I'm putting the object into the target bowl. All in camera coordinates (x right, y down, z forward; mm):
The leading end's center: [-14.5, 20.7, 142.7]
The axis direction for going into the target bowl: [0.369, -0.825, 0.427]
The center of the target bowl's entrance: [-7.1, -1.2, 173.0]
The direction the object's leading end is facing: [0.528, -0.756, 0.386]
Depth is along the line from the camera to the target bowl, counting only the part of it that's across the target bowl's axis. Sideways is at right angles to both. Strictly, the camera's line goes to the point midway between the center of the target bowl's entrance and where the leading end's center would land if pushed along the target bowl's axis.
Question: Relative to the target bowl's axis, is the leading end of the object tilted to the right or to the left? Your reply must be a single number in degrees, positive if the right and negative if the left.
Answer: 9.9

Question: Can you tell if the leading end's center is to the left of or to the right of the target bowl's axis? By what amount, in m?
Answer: 0.0015 m right

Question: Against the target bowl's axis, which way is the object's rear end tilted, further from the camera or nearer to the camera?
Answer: Further

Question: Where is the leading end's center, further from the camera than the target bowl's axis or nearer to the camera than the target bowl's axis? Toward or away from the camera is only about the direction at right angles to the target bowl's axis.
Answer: Nearer
